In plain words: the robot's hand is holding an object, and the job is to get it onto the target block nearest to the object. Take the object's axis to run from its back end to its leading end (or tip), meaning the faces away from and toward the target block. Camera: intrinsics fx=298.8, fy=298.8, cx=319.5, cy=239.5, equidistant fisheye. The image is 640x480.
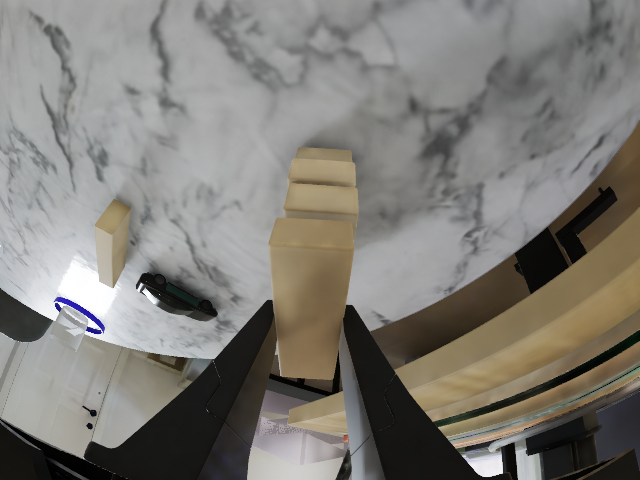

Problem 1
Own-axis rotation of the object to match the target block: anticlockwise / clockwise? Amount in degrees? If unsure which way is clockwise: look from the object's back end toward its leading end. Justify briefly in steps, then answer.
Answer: Across its leading end, its midline runs from x=279, y=298 to x=341, y=302
Matched to the target block, that would run from x=279, y=298 to x=341, y=302
So it's rolled about 0°
So: 0°
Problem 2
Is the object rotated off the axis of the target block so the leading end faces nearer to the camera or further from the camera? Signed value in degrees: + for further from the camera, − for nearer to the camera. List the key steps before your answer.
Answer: If it were straight, the object would be seen about 58° from end-on
It's seen about 47° from end-on
Its back end leans 58 - 47 = 11° nearer to the camera, so its leading end points further from the camera
So: 11
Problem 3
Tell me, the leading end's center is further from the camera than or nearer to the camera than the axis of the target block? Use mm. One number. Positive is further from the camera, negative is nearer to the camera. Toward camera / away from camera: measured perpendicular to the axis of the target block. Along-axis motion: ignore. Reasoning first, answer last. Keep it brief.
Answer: Leading end at x=310, y=300, target block at x=317, y=278
Gap along the axis ≈ 12.9 mm
Pushed straight on, it lands at x=313, y=274
Its miss has a component of 4.1 px nearer to the camera
Scale that way ≈ 1.45 px/mm
Offset = 4.1 / 1.45 = 2.8 mm
So: -2.8
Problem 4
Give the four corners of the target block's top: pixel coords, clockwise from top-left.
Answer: x=281, y=208, x=360, y=213, x=340, y=322, x=290, y=318
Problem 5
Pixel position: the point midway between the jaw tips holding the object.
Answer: x=311, y=307
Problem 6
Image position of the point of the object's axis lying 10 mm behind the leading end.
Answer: x=308, y=321
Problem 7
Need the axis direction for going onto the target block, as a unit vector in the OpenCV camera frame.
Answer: [0.07, -0.72, 0.69]
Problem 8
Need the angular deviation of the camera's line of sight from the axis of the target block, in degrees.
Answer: 54
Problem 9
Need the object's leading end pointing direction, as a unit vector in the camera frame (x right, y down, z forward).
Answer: [0.03, -0.58, 0.82]
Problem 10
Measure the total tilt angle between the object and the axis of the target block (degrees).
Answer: 11
